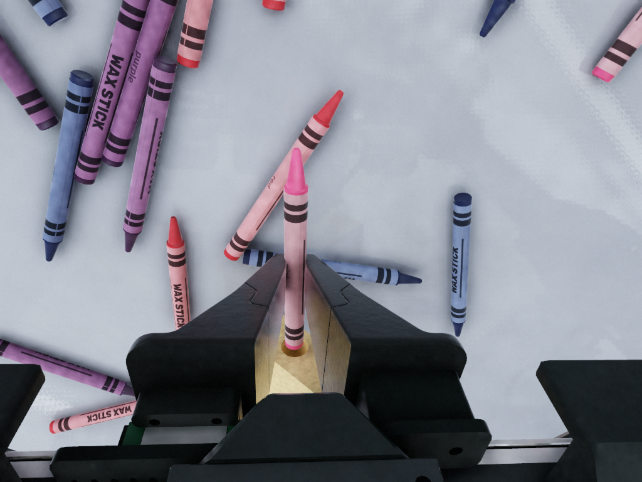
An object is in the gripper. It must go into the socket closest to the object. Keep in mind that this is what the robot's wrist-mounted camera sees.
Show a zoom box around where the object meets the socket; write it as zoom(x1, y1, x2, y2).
zoom(230, 280, 330, 380)
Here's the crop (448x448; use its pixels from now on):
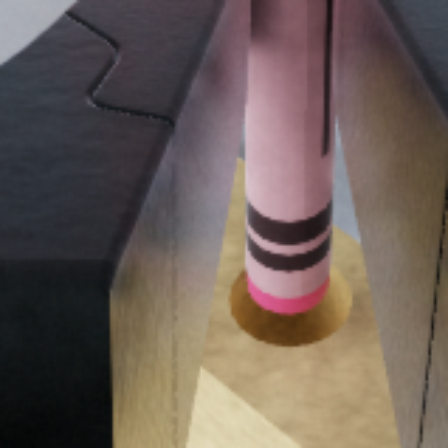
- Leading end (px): (288, 284)
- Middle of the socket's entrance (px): (290, 298)
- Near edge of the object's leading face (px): (287, 317)
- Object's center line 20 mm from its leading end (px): (290, 143)
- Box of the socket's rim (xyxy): [229, 253, 351, 346]
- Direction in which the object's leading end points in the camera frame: [-0.05, 0.80, 0.60]
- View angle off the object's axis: 40 degrees
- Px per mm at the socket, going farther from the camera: 7.4
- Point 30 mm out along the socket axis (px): (295, 77)
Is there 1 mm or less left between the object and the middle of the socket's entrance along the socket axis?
No
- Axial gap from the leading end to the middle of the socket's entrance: 7.1 mm
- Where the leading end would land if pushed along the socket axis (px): (287, 333)
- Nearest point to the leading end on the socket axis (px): (291, 250)
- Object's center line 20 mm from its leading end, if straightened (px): (291, 134)
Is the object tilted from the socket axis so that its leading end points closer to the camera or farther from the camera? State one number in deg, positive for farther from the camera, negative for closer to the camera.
3
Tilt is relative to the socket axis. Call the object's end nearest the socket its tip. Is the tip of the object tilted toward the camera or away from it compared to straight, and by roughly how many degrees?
Away from the camera, 3°
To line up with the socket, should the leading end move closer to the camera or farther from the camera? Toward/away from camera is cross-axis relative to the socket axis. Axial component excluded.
Farther
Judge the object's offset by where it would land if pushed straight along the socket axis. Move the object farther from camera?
Yes
